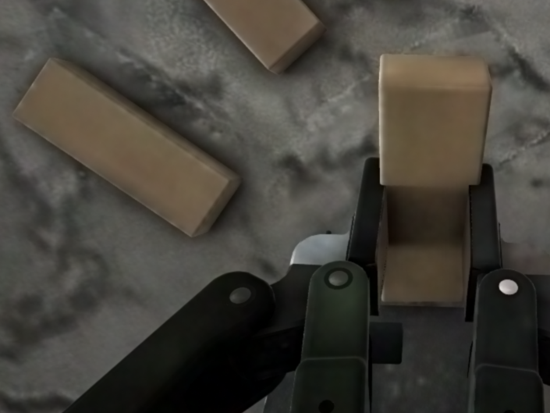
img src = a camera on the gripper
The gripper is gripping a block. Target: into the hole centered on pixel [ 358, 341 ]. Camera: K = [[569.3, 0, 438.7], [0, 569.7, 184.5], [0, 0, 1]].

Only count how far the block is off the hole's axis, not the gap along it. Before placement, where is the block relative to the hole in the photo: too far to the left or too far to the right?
It's too far to the right.
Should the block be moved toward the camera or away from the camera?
toward the camera
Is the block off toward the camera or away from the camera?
away from the camera
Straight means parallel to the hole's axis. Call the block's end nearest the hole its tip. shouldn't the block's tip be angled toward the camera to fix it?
yes
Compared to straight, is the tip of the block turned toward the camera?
No
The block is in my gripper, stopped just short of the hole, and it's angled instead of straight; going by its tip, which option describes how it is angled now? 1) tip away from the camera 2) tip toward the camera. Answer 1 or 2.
1
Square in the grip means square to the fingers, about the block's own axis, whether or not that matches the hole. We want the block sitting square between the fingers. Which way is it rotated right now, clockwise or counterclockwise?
Right now it's rotated counterclockwise, by 4°.
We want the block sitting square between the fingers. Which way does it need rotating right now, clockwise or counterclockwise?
It needs rotating clockwise, by 4°.
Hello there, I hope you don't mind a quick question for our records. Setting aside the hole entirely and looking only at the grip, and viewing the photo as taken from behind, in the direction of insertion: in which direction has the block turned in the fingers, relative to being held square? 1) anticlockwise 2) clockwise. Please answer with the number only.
1
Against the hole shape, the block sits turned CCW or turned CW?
CCW
